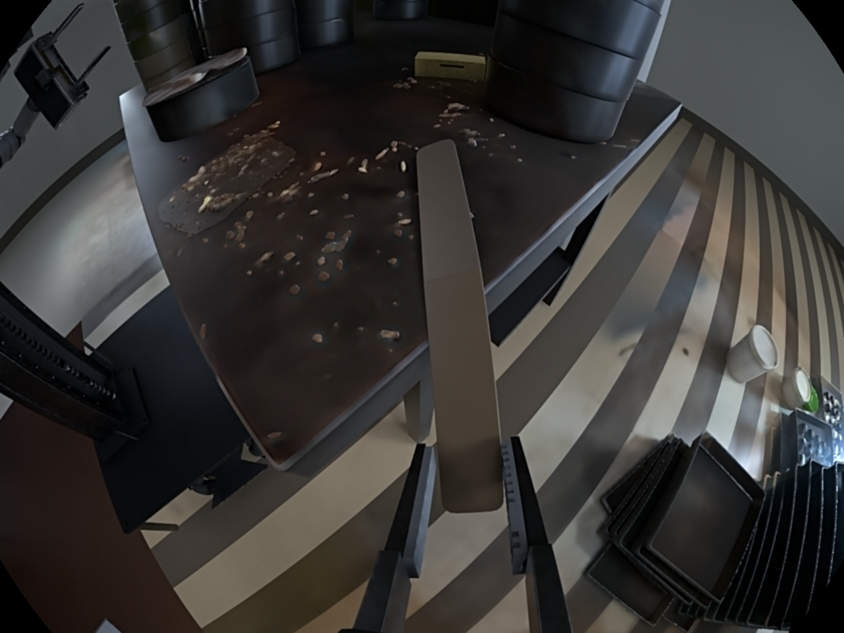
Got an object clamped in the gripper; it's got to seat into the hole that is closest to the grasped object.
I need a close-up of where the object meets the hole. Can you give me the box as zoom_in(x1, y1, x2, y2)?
zoom_in(290, 30, 580, 320)
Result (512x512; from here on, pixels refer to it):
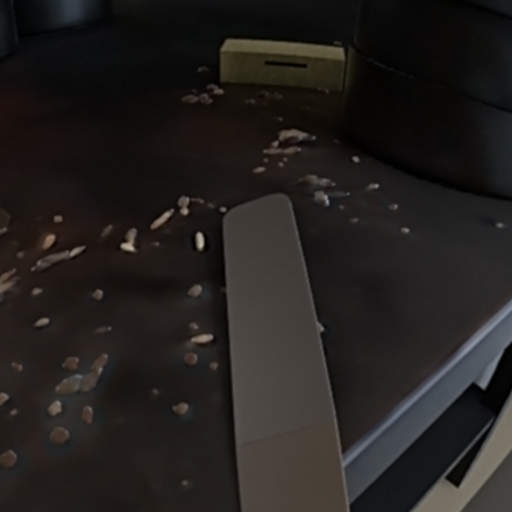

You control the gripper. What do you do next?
Swing the object's rear end 10° to the left and 4° toward the viewer, pivoting on its leading end. Twist it 23° clockwise, as seen from its rear end. Shift the object 2.9 mm to the right and 2.0 mm away from the viewer. Then push it straight in.
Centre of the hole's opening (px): (285, 64)
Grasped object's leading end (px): (254, 201)
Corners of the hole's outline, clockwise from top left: (264, 60), (307, 64), (307, 68), (264, 64)
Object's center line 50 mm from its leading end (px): (265, 280)
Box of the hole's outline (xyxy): [264, 60, 307, 68]
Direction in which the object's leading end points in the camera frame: [-0.05, -0.90, 0.44]

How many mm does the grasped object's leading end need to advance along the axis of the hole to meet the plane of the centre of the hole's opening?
Can't tell exactly from this far: roughly 188 to 235 mm. A closer look would help.
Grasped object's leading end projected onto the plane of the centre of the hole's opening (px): (282, 61)
